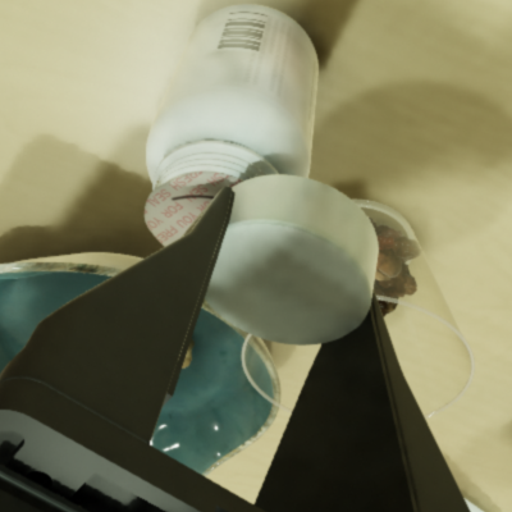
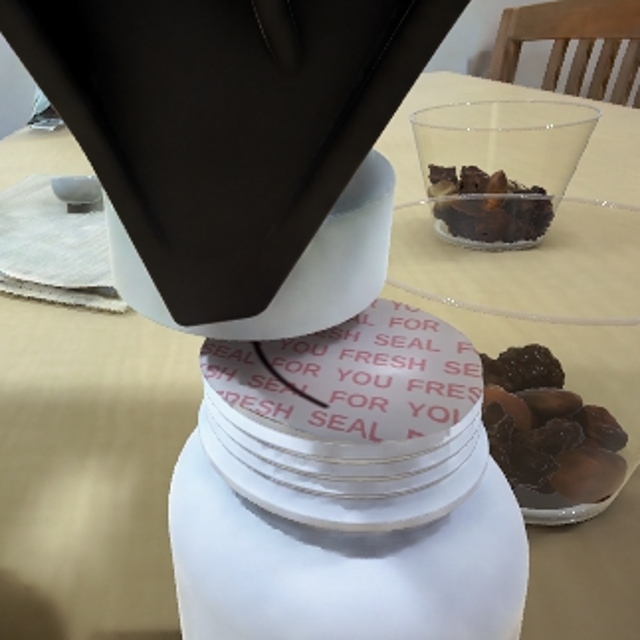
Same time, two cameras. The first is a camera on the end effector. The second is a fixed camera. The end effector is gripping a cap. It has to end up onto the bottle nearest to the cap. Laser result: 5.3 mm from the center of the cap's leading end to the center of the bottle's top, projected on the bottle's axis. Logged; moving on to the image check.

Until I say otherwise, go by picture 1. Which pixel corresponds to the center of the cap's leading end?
(292, 240)
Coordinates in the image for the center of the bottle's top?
(212, 225)
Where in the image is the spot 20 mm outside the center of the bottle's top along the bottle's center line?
(198, 281)
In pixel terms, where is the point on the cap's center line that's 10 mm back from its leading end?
(285, 268)
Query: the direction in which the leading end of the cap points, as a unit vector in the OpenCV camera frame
[0.24, -0.62, 0.75]
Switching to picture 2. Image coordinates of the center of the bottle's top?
(337, 347)
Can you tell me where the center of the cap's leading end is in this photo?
(244, 262)
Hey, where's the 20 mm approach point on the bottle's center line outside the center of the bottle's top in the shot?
(337, 209)
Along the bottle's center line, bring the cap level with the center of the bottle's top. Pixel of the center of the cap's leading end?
(245, 291)
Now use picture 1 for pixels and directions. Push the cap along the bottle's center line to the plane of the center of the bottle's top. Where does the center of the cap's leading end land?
(294, 226)
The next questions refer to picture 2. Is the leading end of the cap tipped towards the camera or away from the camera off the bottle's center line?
Away
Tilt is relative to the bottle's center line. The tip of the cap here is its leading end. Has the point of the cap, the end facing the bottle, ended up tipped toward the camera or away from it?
Away from it
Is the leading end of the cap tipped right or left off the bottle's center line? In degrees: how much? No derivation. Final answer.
2° left
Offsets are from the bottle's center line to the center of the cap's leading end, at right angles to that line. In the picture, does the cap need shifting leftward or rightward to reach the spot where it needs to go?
It needs shifting rightward.
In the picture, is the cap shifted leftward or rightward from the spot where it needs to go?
It's shifted leftward.
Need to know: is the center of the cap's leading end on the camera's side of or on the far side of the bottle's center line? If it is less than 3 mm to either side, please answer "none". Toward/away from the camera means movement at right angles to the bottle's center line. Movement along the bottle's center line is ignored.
Far side
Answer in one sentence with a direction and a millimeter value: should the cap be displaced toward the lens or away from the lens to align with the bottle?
It should be displaced 18.4 mm toward the lens.
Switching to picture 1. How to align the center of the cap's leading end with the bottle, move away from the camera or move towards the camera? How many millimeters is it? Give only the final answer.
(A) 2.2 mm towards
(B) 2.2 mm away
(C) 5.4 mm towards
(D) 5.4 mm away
D
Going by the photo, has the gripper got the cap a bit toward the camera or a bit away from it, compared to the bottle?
A bit toward the camera, 5.4 mm.
